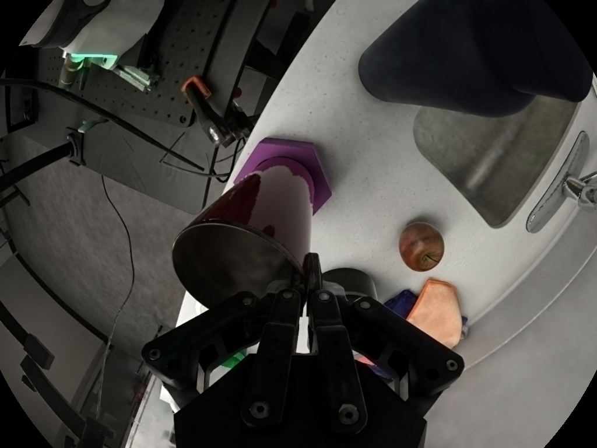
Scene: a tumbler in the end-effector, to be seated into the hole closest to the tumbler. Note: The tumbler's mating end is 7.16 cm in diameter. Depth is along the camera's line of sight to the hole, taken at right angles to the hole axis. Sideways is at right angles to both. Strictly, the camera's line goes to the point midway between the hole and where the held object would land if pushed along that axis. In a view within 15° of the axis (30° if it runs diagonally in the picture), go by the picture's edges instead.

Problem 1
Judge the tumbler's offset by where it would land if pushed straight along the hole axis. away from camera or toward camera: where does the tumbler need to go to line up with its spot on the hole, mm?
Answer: away from camera, 3.3 mm
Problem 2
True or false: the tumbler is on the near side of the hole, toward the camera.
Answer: True
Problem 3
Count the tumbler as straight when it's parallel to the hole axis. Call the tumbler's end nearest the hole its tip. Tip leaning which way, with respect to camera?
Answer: Toward the camera.
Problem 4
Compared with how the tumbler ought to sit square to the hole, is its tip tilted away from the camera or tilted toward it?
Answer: Toward it
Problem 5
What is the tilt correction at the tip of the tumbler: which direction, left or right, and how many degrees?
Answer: Left, 3°
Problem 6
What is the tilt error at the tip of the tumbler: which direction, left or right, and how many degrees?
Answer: Right, 3°
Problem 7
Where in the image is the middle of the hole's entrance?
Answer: (281, 188)
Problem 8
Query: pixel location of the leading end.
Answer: (282, 187)
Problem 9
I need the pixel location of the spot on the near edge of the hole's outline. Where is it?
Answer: (293, 158)
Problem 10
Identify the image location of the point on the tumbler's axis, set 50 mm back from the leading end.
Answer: (270, 209)
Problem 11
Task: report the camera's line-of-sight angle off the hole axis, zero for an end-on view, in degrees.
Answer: 24 degrees
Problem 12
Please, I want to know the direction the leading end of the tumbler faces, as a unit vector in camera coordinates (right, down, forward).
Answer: [0.15, -0.54, 0.83]
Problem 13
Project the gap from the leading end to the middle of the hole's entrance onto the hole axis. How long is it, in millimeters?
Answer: Hard to tell from this far: probably 0 to 25 mm. A closer look would settle it.
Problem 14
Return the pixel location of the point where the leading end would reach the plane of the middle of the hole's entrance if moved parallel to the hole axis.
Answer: (282, 185)
